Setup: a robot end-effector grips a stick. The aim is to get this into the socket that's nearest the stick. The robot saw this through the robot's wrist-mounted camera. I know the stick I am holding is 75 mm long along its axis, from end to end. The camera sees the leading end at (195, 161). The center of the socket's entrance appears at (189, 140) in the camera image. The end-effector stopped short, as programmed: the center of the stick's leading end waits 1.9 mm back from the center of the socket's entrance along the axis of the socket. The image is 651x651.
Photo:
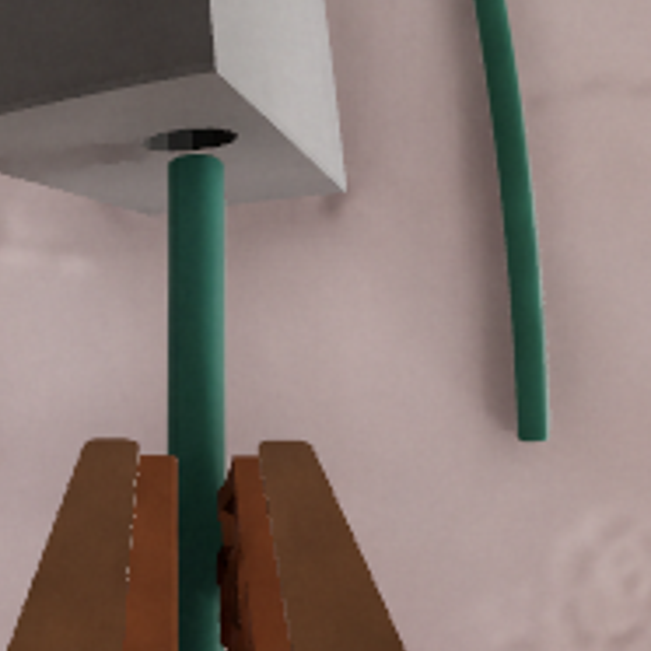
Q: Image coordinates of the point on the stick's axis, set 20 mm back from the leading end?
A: (195, 389)
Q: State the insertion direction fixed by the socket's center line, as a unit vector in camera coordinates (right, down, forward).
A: [-0.08, -1.00, -0.03]
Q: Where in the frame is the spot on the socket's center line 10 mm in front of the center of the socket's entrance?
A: (199, 252)
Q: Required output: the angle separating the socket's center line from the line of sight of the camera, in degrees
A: 77
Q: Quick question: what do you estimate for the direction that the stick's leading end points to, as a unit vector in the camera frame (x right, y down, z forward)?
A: [0.00, -1.00, 0.08]
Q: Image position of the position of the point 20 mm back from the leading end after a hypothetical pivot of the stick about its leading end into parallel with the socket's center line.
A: (214, 388)
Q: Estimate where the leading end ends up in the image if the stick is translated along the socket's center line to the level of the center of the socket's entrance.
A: (194, 140)
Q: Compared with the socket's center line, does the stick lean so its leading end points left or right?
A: Right
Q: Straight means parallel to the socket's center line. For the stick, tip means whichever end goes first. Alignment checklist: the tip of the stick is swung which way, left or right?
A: right
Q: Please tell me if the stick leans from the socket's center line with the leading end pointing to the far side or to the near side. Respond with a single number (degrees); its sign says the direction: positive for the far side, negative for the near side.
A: 7
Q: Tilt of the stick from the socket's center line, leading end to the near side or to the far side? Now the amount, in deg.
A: 7 degrees to the far side
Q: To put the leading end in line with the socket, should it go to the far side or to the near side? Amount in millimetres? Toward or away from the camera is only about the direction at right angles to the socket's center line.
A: 0 mm
